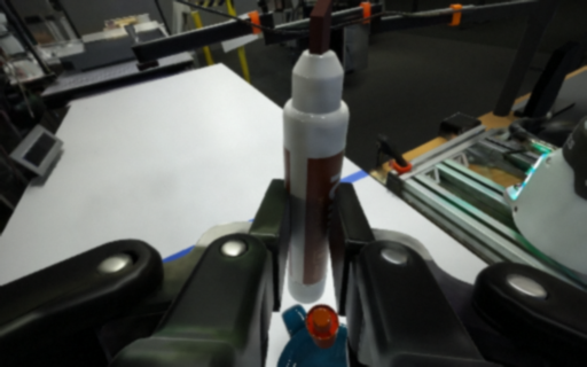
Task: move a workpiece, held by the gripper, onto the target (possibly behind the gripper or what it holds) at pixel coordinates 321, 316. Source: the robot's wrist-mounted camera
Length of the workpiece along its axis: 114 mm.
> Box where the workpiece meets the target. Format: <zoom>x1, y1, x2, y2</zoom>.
<zoom>240, 220, 360, 340</zoom>
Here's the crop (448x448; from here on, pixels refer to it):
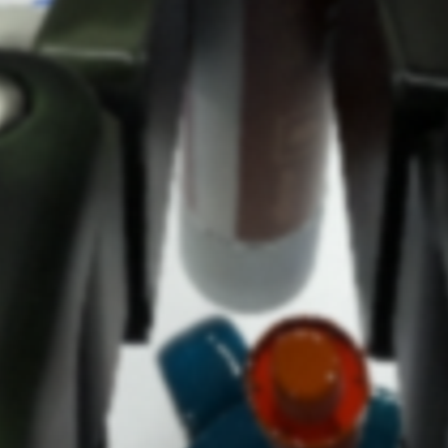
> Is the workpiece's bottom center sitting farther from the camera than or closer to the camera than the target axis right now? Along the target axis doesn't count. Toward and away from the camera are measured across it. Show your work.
Bottom at (247, 245), target at (304, 362)
Gap along the axis ≈ 29.0 mm
Pushed straight on, it lands at (266, 343)
Its miss has a component of 25.2 px farther from the camera
Scale that way ≈ 7.04 px/mm
Offset = 25.2 / 7.04 = 3.6 mm
Answer: Farther
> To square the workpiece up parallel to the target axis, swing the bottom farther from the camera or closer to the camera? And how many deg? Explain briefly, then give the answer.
Bottom at (247, 245)
30 mm back along its center line: (255, 108)
If it were straight, that would be at (221, 108)
The difference has a component of 4.1 px closer to the camera
At about 7.66 px/mm, that's 4.1 / 7.66 = 0.5 mm
Its top leans asin(0.5 / 30) = 1° that way, so its bottom points farther from the camera
Answer: 1° closer
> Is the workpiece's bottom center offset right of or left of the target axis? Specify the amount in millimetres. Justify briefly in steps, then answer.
Bottom at (247, 245), target at (304, 362)
Gap along the axis ≈ 29.0 mm
Pushed straight on, it lands at (266, 343)
Its miss has a component of 34.2 px left
Scale that way ≈ 6.71 px/mm
Offset = 34.2 / 6.71 = 5.1 mm
Answer: 5.1 mm left
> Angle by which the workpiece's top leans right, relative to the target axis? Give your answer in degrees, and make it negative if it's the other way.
+7
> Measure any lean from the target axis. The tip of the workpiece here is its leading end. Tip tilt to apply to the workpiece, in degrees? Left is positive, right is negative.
-7°
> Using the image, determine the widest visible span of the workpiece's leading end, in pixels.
139
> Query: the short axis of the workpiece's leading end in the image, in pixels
132
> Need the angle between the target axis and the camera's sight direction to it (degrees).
22
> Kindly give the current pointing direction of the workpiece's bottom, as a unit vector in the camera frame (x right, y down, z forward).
[0.00, 0.76, 0.65]
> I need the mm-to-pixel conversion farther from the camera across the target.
7.2
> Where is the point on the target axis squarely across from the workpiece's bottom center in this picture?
(291, 265)
